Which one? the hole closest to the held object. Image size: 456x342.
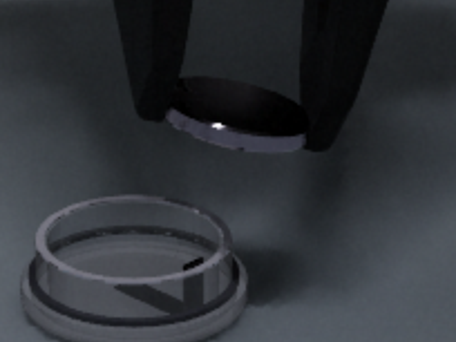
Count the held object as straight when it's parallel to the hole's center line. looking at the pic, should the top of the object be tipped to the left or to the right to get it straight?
left
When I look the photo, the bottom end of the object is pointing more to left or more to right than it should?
left
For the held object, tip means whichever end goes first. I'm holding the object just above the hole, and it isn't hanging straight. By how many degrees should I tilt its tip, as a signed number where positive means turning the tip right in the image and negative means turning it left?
12°
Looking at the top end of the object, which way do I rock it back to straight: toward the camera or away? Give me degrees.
Toward the camera, 4°
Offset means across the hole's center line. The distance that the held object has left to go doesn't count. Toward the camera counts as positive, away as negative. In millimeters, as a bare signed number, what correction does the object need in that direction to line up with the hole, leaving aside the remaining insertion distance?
4.8
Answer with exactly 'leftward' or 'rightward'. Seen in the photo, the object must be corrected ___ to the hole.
leftward
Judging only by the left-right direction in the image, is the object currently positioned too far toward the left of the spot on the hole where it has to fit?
No
